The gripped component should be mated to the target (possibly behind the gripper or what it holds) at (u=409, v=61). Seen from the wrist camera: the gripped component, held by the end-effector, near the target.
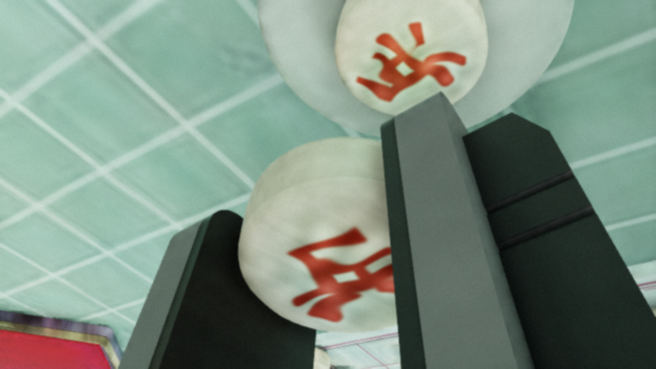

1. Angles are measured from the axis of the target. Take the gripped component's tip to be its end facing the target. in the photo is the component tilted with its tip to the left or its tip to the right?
left
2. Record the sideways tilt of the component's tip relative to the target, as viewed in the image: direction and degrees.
Left, 4°
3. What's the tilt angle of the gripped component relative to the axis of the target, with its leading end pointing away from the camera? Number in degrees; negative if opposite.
+9
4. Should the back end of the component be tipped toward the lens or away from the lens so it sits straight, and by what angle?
Away from the lens, 9°
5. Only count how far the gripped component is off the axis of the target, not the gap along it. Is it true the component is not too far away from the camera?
No
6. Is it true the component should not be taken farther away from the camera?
Yes
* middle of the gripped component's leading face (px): (347, 213)
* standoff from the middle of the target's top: 31.0 mm
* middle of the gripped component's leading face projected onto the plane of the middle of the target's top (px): (363, 71)
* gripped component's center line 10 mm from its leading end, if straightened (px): (339, 280)
